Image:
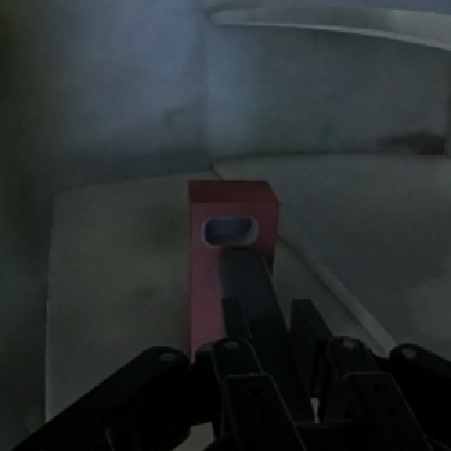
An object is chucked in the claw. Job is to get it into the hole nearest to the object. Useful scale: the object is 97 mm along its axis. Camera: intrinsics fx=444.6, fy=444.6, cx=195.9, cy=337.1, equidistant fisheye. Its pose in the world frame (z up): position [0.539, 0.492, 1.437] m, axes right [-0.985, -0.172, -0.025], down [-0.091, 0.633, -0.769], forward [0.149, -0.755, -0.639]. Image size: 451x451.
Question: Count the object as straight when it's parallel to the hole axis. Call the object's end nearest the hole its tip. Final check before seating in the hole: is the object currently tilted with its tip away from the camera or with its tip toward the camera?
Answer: It is tilted with its tip 10.2° toward the camera.

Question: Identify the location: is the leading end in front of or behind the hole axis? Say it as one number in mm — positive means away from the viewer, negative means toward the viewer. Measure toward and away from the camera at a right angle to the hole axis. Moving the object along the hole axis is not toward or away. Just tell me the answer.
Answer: +14.1

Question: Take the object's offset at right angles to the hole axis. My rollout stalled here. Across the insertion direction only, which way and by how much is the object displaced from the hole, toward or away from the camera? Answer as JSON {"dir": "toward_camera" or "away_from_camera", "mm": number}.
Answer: {"dir": "away_from_camera", "mm": 14.1}

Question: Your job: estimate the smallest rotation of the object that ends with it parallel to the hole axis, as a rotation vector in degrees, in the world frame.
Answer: [10, 2, -3]

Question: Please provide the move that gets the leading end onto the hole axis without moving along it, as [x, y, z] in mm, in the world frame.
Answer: [3.6, 0.9, 13.6]

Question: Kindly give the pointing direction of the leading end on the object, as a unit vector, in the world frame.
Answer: [0.28, -0.95, 0.17]

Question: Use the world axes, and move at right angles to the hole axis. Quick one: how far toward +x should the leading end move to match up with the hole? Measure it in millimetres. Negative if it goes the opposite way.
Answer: +3.6
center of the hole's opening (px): (230, 231)
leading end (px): (238, 258)
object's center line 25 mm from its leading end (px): (248, 294)
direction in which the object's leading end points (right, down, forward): [-0.11, -0.75, 0.65]
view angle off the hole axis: 27.2 degrees
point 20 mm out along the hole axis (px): (236, 251)
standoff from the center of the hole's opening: 2.6 mm
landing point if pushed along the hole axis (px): (237, 256)
